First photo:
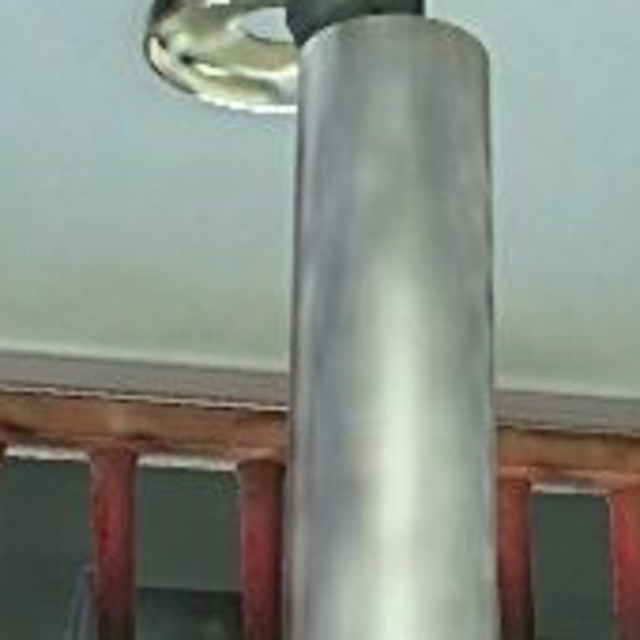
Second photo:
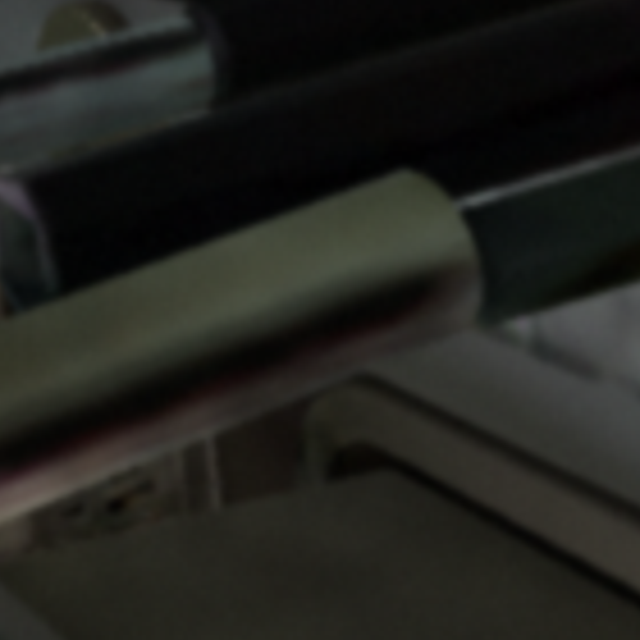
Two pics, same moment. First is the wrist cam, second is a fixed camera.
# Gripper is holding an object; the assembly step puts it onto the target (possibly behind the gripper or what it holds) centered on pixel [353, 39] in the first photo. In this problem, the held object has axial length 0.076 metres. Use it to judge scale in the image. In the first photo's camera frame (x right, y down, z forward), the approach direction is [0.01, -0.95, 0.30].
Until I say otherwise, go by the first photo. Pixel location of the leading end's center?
(394, 63)
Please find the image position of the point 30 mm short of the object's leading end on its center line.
(391, 509)
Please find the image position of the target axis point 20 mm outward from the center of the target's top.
(347, 338)
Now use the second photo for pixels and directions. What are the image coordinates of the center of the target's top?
(462, 271)
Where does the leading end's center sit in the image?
(426, 251)
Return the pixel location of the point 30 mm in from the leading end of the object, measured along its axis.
(66, 394)
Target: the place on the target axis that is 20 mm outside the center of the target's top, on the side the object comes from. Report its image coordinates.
(221, 343)
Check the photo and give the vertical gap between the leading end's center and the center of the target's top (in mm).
0.9 mm
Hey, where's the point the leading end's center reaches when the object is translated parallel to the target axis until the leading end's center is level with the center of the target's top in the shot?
(437, 248)
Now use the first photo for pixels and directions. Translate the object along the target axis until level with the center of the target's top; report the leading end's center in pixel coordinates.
(394, 50)
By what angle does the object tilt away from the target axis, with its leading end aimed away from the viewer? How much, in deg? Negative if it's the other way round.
5
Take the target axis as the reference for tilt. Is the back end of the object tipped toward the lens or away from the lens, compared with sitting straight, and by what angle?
Toward the lens, 5°
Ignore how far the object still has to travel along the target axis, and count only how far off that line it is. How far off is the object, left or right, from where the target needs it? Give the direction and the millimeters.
2.6 mm right
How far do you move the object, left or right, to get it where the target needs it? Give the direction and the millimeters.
2.6 mm left
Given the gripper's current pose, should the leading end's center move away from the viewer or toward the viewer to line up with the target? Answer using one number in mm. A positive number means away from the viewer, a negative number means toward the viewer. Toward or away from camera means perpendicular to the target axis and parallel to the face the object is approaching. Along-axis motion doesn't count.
-1.6
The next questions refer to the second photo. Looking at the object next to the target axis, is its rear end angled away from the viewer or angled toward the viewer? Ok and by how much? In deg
Away, 1°
